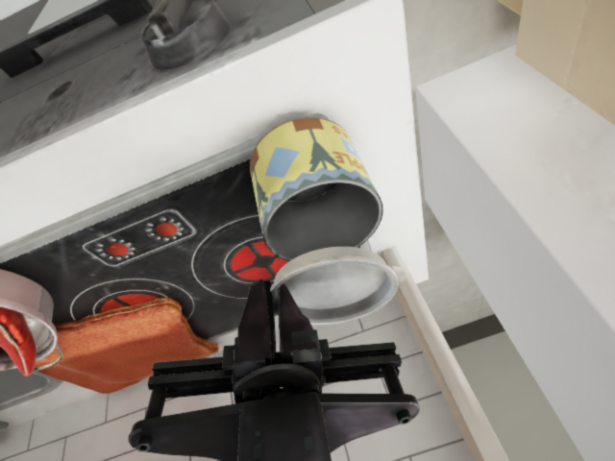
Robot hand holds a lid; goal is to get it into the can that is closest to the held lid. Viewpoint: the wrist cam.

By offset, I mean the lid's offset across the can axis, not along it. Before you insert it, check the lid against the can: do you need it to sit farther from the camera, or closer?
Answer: Closer

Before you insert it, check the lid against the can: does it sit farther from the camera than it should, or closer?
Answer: Farther

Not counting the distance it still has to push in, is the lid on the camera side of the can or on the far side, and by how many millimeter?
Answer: On the far side, 17 mm.

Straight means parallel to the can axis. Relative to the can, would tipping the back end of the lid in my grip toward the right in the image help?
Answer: Yes

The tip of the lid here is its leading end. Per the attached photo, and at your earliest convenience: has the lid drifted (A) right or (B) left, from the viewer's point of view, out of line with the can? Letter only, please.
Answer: B

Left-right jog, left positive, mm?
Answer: -5 mm

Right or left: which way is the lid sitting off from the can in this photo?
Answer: left
